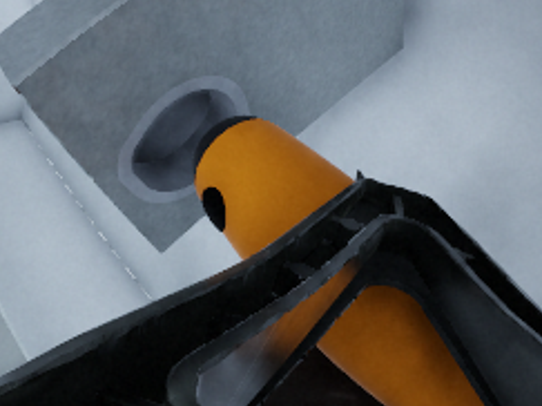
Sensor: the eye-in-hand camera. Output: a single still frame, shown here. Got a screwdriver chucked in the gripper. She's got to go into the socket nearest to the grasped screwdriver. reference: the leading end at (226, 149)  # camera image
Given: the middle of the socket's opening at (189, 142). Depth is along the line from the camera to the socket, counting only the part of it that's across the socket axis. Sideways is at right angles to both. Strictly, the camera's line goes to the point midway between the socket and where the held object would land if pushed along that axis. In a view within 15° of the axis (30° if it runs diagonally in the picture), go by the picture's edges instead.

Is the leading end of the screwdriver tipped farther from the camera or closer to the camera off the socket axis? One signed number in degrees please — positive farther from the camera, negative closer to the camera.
7
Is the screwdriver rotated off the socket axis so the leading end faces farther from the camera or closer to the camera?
Farther
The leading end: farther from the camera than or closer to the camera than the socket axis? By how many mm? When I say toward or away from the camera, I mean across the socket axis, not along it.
Closer, 3.7 mm
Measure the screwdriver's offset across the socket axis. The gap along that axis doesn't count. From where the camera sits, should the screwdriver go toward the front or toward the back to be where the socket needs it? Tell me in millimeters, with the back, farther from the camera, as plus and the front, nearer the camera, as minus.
+3.7 mm
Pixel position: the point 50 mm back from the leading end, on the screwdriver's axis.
(386, 309)
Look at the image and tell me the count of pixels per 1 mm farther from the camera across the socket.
2.6
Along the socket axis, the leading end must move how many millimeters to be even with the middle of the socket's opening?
11.9 mm
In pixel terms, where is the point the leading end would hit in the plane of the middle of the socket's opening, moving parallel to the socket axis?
(195, 121)
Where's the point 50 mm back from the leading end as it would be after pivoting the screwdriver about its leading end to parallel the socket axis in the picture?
(400, 306)
